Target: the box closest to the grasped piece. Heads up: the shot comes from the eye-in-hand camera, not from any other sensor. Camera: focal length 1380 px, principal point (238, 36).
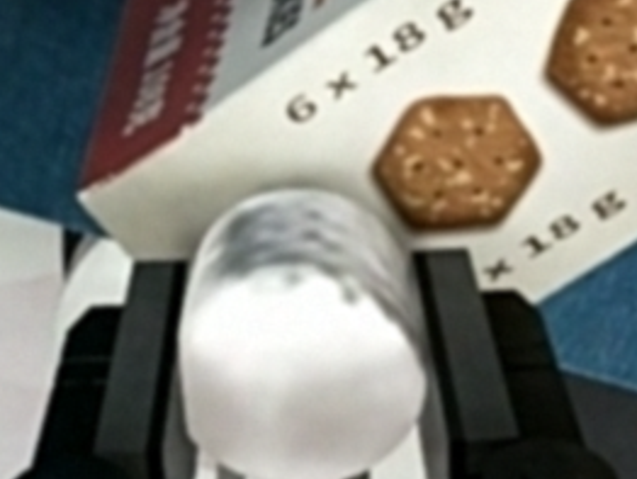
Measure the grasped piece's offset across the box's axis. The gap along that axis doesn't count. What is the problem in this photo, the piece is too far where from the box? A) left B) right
A

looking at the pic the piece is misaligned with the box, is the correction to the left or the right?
to the right

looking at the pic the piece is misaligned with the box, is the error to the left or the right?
to the left

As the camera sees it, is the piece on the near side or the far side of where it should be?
the far side

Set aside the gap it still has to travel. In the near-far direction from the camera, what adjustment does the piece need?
Move it nearer the camera.
